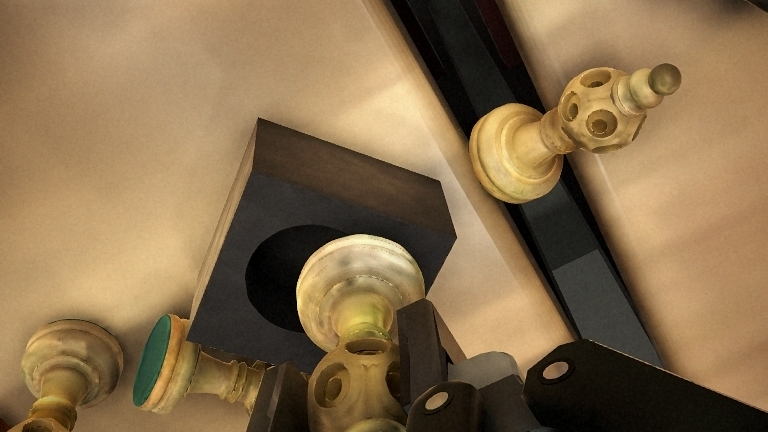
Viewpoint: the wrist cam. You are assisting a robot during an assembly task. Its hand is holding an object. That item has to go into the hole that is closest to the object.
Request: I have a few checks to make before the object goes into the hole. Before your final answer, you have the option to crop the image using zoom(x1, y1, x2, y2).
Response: zoom(160, 42, 550, 432)
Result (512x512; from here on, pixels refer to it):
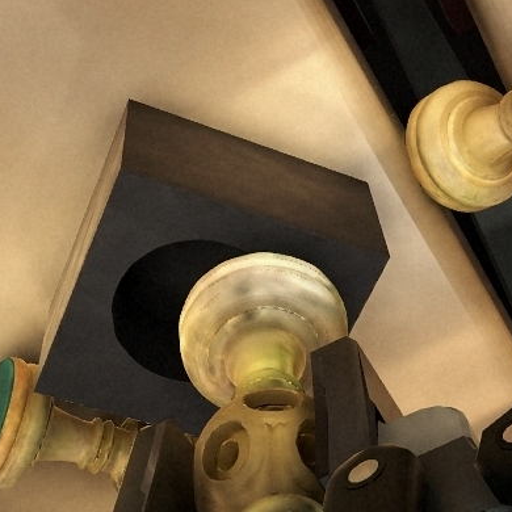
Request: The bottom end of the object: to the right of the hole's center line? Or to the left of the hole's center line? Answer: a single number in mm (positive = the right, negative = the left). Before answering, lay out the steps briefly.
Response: Leading end at [263, 324], hole at [197, 313]
Gap along the axis ≈ 12.2 mm
Pushed straight in, it lands at [260, 289]
Its miss has a component of 63.7 px to the right
Scale that way ≈ 5.15 px/mm
Offset = 63.7 / 5.15 = 12.4 mm
So: 12.4
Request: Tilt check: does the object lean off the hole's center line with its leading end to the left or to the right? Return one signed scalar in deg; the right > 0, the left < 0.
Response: 1
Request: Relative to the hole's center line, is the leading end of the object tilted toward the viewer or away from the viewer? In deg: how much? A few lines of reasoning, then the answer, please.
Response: If it were straight, the object would be seen about 34° from end-on
It's seen about 30° from end-on
Its back end leans 34 - 30 = 4° toward the viewer, so its leading end points away from the viewer
So: Away, 4°
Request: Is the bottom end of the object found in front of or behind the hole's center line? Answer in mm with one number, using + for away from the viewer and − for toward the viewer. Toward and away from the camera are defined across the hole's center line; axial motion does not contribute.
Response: -4.7
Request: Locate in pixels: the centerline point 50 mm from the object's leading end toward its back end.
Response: [274, 497]
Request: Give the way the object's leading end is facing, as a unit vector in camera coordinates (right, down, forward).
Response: [-0.06, -0.42, 0.91]
